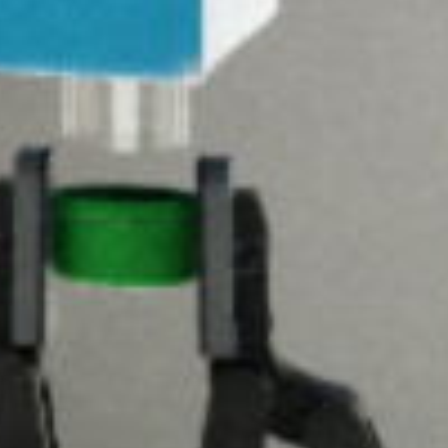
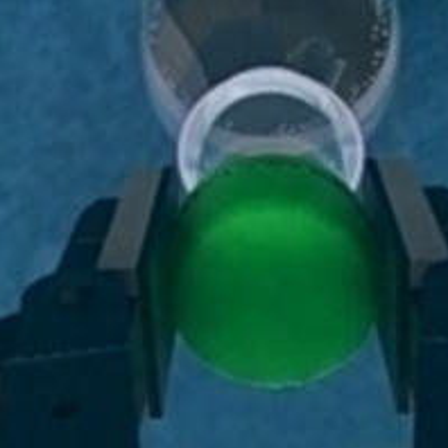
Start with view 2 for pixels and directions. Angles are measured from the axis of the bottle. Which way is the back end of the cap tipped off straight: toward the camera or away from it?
The back end is tipped toward the camera.
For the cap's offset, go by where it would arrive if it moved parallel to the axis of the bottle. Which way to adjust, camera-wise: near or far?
Near.
